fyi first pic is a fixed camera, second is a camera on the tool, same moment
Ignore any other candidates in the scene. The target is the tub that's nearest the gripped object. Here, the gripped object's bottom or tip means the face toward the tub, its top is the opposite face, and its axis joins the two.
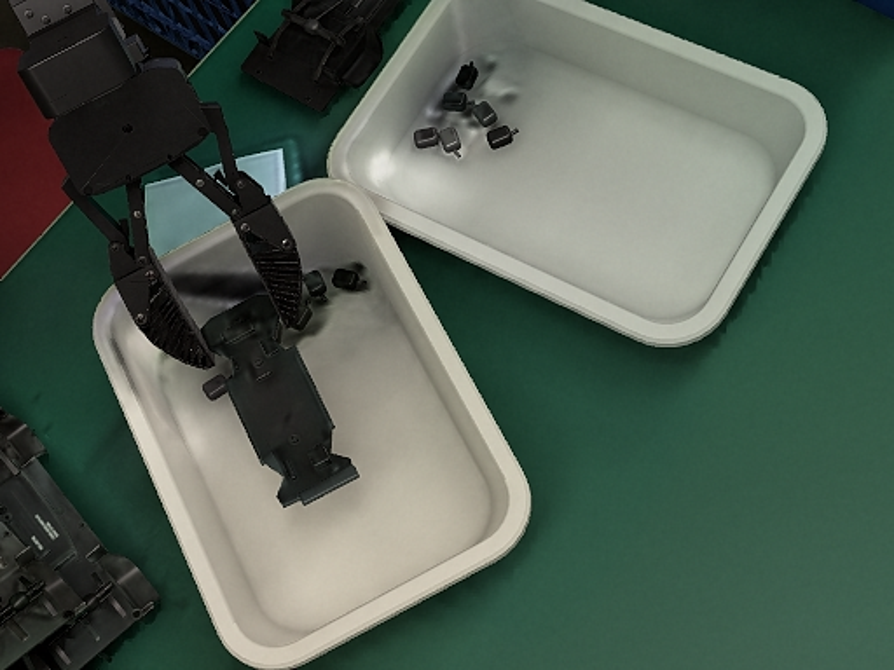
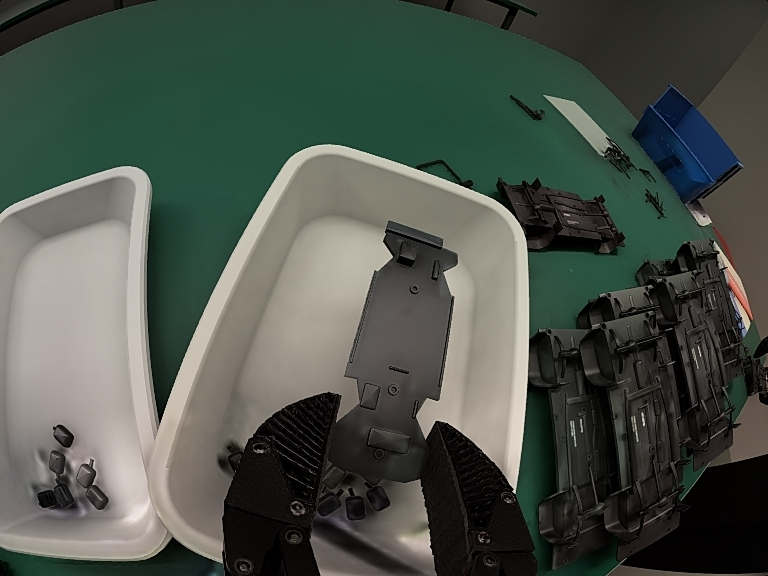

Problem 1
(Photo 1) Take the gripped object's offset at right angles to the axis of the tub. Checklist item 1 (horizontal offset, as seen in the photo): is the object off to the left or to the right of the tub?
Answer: Left
